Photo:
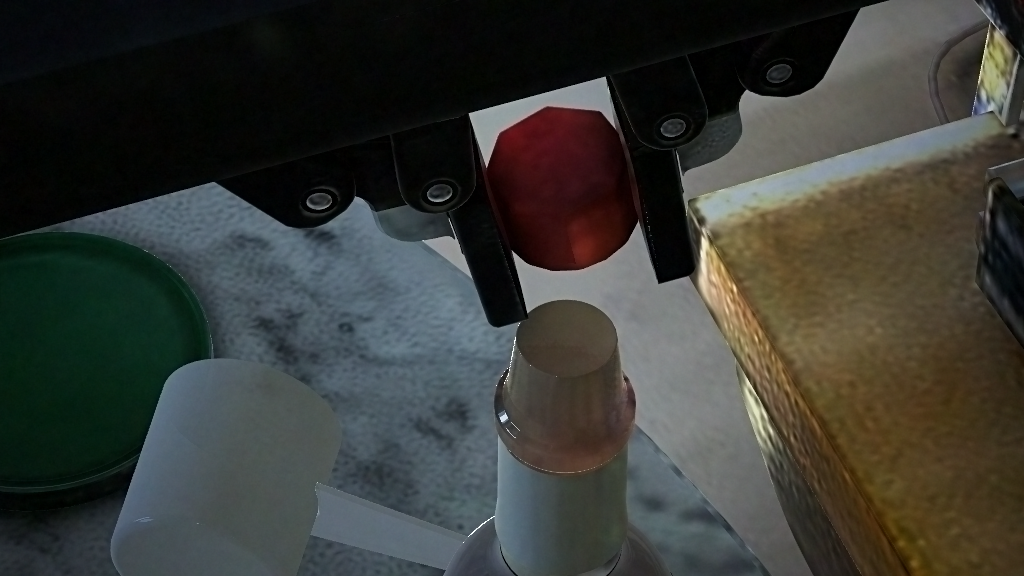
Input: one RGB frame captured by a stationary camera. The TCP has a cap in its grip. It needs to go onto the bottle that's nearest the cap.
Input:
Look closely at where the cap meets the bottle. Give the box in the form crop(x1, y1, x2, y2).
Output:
crop(410, 60, 800, 450)
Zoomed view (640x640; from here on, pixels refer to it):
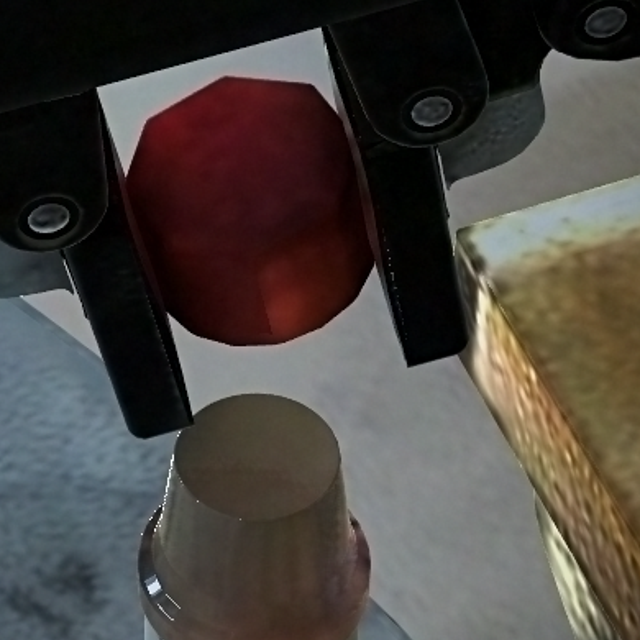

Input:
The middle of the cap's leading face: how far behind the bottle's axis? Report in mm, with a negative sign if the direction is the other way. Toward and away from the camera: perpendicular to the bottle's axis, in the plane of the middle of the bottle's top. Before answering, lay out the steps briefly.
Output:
Lower end at (263, 252), bottle at (256, 455)
Gap along the axis ≈ 24.7 mm
Pushed straight on, it lands at (257, 405)
Its miss has a component of 50.1 px away from the viewer
Scale that way ≈ 7.06 px/mm
Offset = 50.1 / 7.06 = 7.1 mm
Answer: 7.1

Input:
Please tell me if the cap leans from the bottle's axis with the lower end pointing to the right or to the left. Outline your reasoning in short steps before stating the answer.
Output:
Lower end at (263, 252)
10 mm back along its center line: (247, 193)
If it were straight, that would be at (265, 187)
The difference has a component of 18.1 px to the left
At about 9.72 px/mm, that's 18.1 / 9.72 = 1.9 mm
Its rear end leans asin(1.9 / 10) = 11° that way, so its lower end points to the right
Answer: Right

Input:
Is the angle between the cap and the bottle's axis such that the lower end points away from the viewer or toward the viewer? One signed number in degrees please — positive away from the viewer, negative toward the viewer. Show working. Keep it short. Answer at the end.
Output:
Lower end at (263, 252)
10 mm back along its center line: (247, 193)
If it were straight, that would be at (265, 187)
The difference has a component of 5.1 px toward the viewer
At about 7.09 px/mm, that's 5.1 / 7.09 = 0.7 mm
Its rear end leans asin(0.7 / 10) = 4° that way, so its lower end points away from the viewer
Answer: 4
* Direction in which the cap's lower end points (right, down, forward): [0.18, 0.59, 0.79]
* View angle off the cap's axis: 39°
